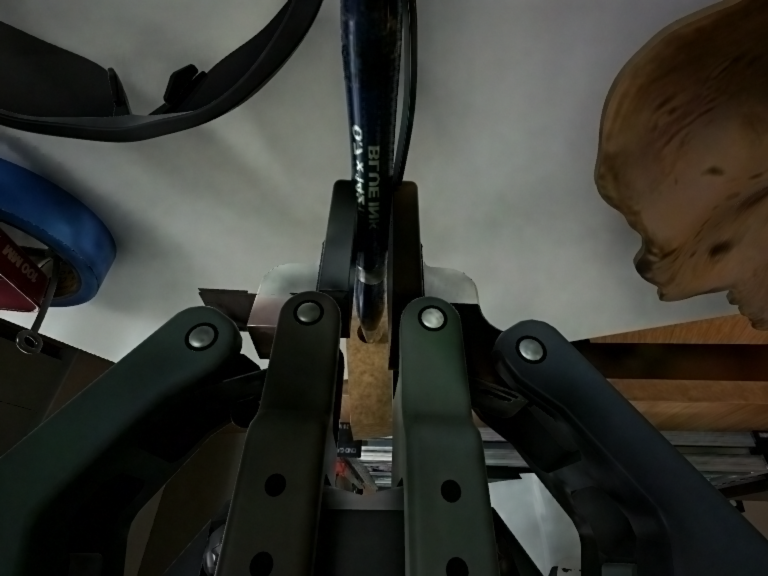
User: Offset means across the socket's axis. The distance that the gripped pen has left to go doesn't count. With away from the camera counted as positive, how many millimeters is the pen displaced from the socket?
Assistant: -7 mm
